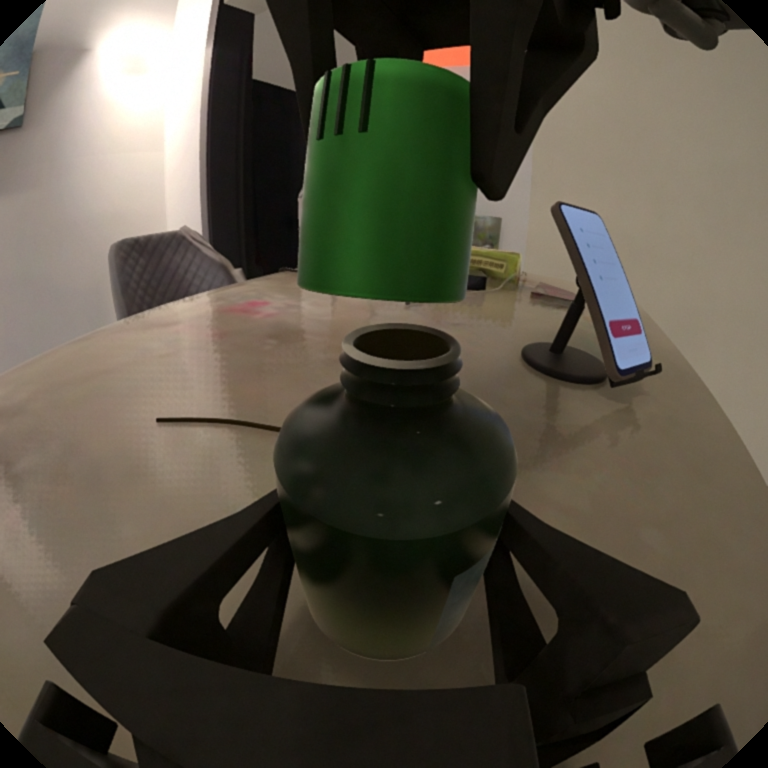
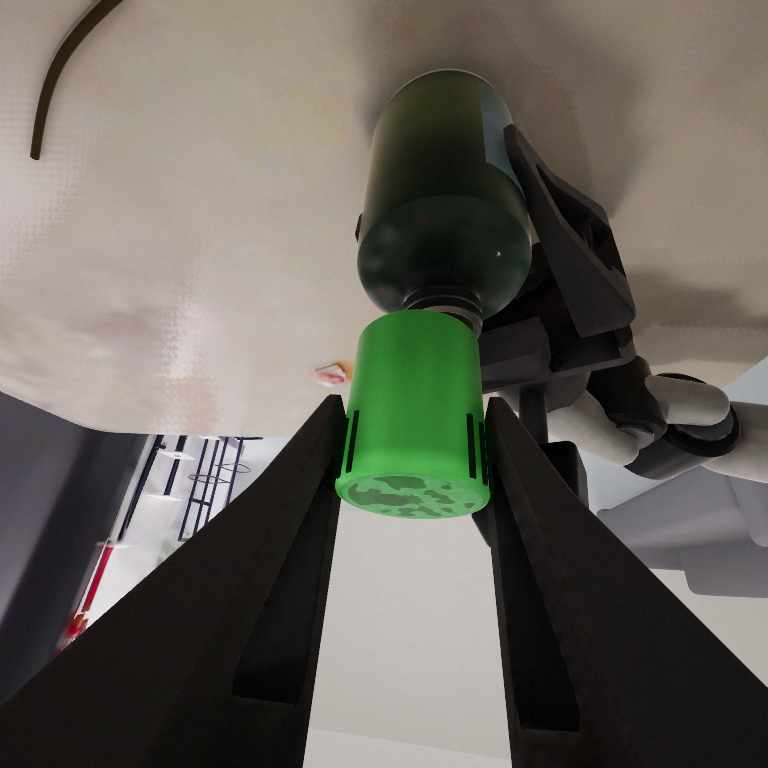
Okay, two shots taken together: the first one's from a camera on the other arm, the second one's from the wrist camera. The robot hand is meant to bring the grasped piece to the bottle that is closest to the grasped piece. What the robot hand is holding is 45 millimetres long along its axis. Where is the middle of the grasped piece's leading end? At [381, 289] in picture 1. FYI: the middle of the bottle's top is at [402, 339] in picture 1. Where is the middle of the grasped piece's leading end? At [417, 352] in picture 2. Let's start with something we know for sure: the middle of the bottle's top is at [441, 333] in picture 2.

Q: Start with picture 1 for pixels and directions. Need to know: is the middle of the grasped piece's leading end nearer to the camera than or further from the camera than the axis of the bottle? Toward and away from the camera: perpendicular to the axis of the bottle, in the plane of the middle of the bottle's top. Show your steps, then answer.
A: Picture 1: leading end at [381, 289], bottle at [402, 339]
Picture 2: leading end at [417, 352], bottle at [441, 333]
Let g be the gap along the axis, d the offset away from picture 1's camera, and s the offset to the right in picture 1
s ≈ -4.8 mm
In picture 1 it looks 10.9 mm out along the axis: 0.94 g + 0.34 d + 0.01 s = 10.9
In picture 2 it looks 5.4 mm out along the axis: 0.81 g - 0.51 d - 0.28 s = 5.4
Solving: g = 9.2 mm, d = 6.7 mm
Answer: Further
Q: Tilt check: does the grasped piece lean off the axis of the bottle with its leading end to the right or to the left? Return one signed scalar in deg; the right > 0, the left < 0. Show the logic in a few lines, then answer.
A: Leading end at [381, 289]
30 mm back along its center line: [393, 155]
If it were straight, that would be at [384, 152]
The difference has a component of 8.3 px to the right
At about 4.79 px/mm, that's 8.3 / 4.79 = 1.7 mm
Its rear end leans asin(1.7 / 30) = 3° that way, so its leading end points to the left
Answer: -3
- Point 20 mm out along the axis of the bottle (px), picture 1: [406, 243]
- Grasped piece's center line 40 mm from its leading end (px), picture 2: [411, 478]
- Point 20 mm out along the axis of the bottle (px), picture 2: [441, 388]
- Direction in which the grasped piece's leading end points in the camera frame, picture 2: [0.08, -0.82, 0.56]
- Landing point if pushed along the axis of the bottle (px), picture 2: [417, 327]
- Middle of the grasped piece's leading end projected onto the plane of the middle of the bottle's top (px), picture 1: [380, 328]
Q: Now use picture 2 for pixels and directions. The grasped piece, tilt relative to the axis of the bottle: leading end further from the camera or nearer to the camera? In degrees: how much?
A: Further, 7°
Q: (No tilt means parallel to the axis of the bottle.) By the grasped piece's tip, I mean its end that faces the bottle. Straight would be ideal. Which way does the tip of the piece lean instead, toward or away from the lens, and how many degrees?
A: Away from the lens, 7°
